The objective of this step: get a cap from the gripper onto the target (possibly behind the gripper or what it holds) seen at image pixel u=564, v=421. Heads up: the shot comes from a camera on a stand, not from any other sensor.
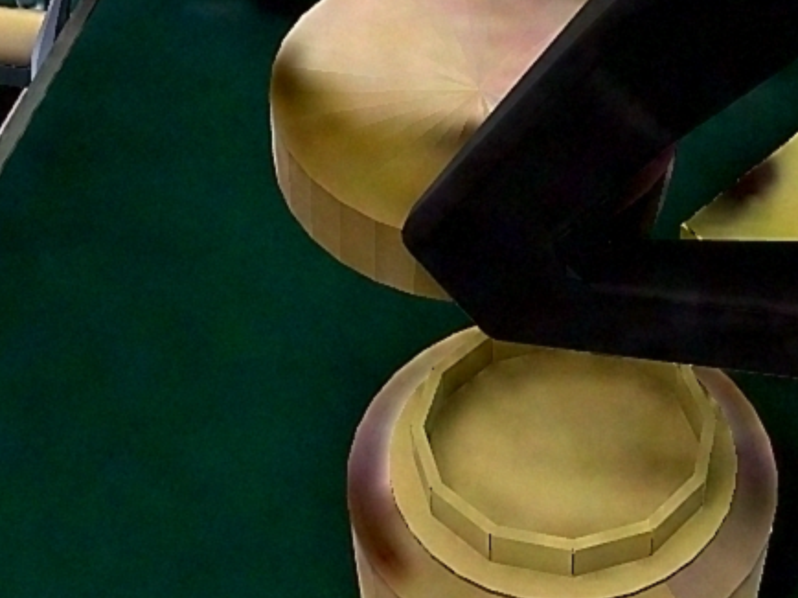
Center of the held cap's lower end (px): [474, 150]
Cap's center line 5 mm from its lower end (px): [477, 114]
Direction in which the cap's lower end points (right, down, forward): [-0.12, 0.63, 0.76]
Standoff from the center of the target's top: 30.7 mm
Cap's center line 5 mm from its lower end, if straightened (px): [473, 111]
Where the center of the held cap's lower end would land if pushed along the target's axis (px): [480, 354]

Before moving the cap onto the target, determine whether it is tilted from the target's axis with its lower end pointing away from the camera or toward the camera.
Away

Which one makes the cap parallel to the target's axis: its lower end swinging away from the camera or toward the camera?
Toward

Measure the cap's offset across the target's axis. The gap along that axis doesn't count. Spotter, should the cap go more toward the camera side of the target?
Yes

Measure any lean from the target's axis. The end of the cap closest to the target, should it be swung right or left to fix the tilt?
It should be swung right.

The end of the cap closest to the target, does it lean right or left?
It leans left.
